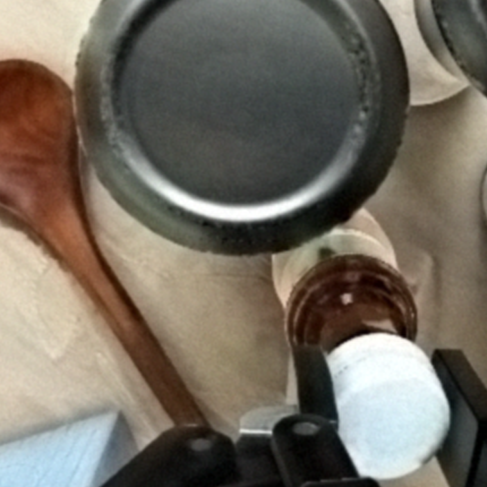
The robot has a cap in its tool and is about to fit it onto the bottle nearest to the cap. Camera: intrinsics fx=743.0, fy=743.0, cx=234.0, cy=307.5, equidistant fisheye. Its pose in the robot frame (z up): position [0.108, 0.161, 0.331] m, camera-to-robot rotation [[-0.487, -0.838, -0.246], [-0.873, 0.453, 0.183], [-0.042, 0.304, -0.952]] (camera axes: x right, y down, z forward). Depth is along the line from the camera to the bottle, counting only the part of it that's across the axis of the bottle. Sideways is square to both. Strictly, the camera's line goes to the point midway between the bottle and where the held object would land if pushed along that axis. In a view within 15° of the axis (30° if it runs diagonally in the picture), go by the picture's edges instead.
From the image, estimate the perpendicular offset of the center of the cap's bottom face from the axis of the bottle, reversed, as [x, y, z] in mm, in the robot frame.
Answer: [-5.2, 0.9, 0.0]
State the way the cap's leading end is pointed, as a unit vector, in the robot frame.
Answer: [0.08, 0.00, -1.00]
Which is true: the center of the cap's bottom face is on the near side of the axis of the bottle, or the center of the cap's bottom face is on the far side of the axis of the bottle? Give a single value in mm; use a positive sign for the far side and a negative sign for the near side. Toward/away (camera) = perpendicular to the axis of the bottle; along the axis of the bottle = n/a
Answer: -5.2
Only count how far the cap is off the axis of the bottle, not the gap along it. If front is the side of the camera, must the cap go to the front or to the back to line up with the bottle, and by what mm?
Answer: To the back, 5.2 mm.
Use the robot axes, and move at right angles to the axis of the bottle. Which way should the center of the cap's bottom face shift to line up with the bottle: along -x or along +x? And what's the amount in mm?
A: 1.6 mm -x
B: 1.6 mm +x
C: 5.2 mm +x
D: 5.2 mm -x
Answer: D
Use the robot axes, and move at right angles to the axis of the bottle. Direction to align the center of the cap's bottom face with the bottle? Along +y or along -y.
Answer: +y
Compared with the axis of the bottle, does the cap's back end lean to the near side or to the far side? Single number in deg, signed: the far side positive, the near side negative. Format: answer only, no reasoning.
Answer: +5
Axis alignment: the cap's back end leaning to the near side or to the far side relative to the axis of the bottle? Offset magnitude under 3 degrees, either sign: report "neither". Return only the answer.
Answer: Far side
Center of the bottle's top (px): (366,365)
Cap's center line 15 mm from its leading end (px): (385,420)
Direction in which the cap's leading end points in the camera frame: [0.00, -0.37, 0.93]
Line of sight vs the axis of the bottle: 23 degrees
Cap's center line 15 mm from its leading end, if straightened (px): (382,416)
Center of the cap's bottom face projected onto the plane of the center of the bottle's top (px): (360,349)
